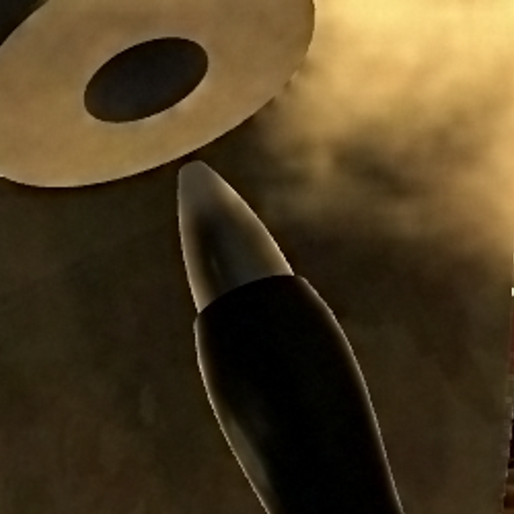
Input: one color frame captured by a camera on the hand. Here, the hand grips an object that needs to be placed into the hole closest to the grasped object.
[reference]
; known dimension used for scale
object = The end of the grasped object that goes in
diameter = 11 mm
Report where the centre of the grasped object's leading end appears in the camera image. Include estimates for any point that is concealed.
[190, 166]
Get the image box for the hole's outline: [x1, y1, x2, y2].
[83, 37, 208, 122]
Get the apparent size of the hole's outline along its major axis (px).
133 px
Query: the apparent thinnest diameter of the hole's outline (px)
71 px
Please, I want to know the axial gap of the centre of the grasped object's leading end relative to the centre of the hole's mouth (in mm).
14 mm
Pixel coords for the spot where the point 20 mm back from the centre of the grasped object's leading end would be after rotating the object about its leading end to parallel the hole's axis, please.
[272, 337]
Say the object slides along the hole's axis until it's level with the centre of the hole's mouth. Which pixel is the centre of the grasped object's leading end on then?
[142, 70]
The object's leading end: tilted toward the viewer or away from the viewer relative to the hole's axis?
away
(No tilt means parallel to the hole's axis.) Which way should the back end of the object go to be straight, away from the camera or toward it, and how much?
Away from the camera, 3 degrees.
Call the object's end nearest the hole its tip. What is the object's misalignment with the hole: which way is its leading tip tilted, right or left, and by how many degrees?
Right, 2 degrees
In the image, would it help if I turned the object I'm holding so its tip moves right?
No
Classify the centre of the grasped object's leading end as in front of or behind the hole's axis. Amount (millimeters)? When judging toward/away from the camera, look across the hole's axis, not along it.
in front, 2 mm
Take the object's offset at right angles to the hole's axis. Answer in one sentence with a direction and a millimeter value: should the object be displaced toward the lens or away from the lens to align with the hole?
It should be displaced 2 mm away from the lens.
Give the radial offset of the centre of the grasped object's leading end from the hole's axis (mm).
2 mm
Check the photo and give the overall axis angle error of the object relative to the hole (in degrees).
4°
